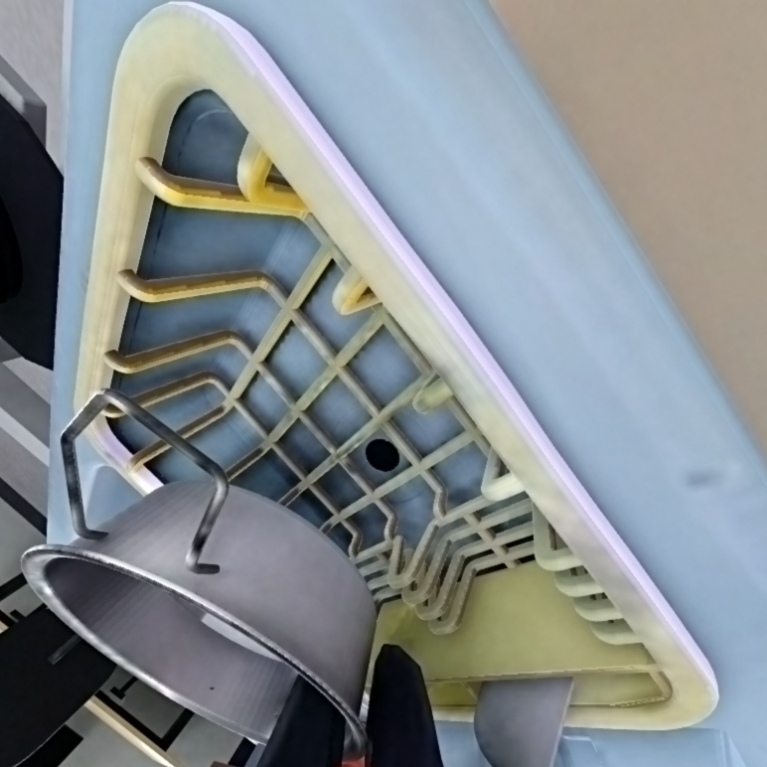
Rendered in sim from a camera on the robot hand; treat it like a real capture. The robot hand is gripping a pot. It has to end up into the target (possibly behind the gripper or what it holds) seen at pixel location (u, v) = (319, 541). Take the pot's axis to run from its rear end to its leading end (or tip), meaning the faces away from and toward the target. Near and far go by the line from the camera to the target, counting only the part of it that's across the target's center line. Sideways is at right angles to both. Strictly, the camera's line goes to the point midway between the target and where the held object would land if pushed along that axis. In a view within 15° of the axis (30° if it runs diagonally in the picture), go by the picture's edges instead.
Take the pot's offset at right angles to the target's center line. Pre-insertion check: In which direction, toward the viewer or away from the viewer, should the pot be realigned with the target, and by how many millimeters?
Toward the viewer, 22.4 mm
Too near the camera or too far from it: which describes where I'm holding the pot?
Too far from it.
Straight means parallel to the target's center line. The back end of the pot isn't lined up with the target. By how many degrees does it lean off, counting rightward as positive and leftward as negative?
+7°
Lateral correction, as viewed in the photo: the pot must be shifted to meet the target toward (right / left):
Right
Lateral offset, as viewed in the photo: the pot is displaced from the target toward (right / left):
Left
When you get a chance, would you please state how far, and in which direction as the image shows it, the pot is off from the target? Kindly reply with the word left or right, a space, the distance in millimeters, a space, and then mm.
left 8.1 mm
